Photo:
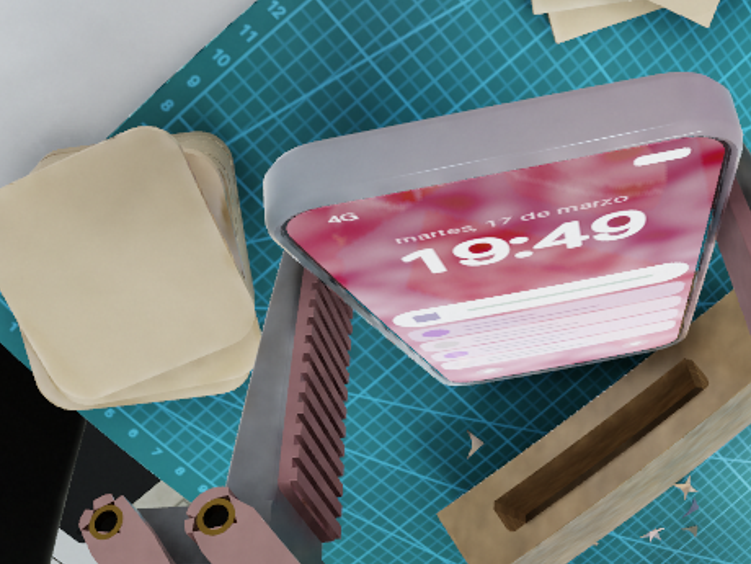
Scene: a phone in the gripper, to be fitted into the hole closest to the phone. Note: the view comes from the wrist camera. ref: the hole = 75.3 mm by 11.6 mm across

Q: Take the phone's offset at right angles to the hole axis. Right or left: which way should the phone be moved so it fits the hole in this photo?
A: right
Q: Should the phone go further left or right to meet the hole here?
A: right
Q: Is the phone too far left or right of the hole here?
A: left
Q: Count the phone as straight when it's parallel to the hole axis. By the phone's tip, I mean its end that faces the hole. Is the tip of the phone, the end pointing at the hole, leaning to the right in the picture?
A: No
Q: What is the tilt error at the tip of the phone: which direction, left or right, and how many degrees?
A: Left, 10°
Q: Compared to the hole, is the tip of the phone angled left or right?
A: Left.
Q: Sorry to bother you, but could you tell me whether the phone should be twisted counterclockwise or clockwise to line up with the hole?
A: Counterclockwise
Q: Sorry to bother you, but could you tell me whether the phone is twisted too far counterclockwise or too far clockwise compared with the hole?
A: Clockwise
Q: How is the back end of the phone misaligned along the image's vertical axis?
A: Tilted down
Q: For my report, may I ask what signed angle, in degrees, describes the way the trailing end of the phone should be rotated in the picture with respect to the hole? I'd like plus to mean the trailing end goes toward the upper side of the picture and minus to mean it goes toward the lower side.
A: +7°
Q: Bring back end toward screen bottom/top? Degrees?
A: Toward screen top, 7°
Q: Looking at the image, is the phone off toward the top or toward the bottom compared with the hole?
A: It's off toward the top of the image.
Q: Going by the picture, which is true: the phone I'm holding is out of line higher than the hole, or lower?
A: higher
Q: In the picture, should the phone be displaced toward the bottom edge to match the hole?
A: Yes
